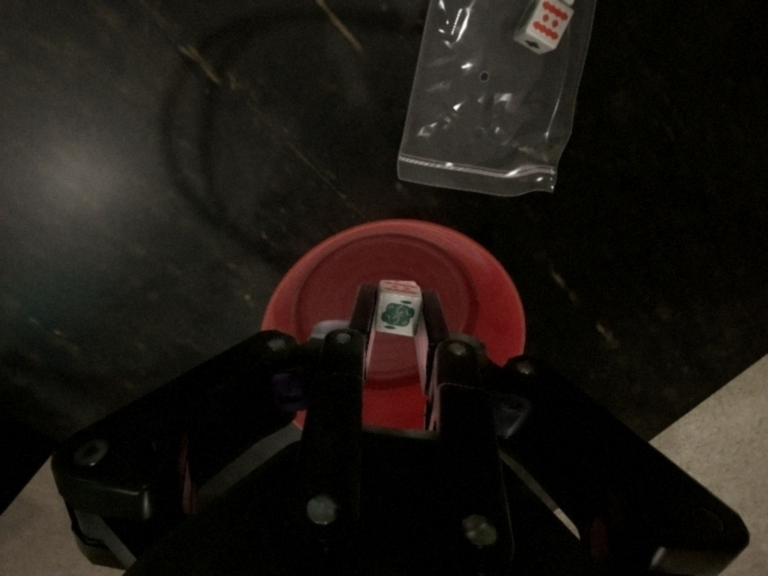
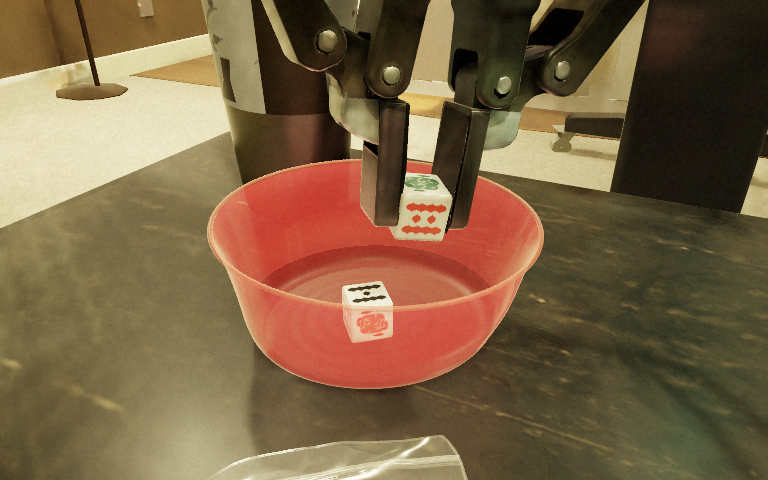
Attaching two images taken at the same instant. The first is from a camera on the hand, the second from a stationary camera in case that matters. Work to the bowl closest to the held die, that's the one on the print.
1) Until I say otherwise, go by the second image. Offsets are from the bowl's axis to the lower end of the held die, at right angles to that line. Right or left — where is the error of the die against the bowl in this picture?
Right
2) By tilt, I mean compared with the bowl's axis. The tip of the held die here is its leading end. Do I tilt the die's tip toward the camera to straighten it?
Yes.
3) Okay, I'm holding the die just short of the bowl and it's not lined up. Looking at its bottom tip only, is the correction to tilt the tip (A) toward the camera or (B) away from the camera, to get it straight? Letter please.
A
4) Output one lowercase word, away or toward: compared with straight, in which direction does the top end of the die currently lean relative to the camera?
toward
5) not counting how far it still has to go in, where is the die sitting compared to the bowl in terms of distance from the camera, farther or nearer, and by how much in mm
nearer, 25.9 mm
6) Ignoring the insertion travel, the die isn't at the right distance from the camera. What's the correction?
Move it farther from the camera.
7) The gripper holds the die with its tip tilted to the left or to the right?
The tip is tilted to the left.
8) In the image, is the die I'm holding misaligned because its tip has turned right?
No
